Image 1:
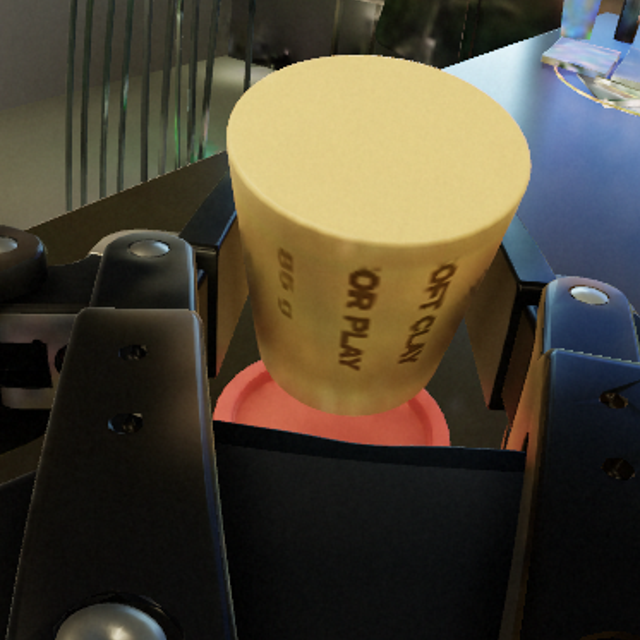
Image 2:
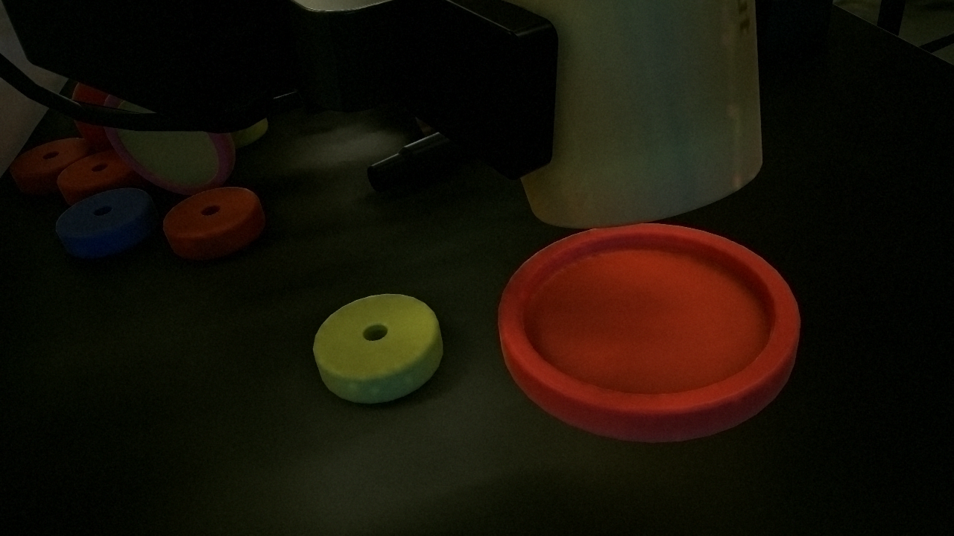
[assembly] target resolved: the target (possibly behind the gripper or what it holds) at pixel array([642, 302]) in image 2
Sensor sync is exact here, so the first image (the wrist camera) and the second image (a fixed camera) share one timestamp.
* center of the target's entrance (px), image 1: [333, 422]
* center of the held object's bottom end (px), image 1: [349, 337]
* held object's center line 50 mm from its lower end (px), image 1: [379, 143]
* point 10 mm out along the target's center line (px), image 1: [339, 391]
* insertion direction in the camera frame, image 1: [-0.13, 0.92, 0.37]
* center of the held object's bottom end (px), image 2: [642, 183]
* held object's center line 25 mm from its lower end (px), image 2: [611, 31]
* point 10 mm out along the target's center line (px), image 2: [643, 258]
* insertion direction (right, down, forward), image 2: [0.12, 0.80, 0.59]
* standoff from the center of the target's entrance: 25.4 mm
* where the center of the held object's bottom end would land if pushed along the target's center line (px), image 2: [641, 301]
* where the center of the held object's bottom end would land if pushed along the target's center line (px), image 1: [333, 423]
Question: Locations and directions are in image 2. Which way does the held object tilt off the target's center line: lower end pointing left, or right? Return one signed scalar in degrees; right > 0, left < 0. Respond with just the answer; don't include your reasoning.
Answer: 11
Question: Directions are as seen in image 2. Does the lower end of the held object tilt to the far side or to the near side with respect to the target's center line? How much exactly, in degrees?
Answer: near side, 12 degrees
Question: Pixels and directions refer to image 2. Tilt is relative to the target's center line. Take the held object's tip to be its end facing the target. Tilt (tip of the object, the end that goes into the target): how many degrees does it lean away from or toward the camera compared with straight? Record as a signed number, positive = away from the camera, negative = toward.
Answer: -12°
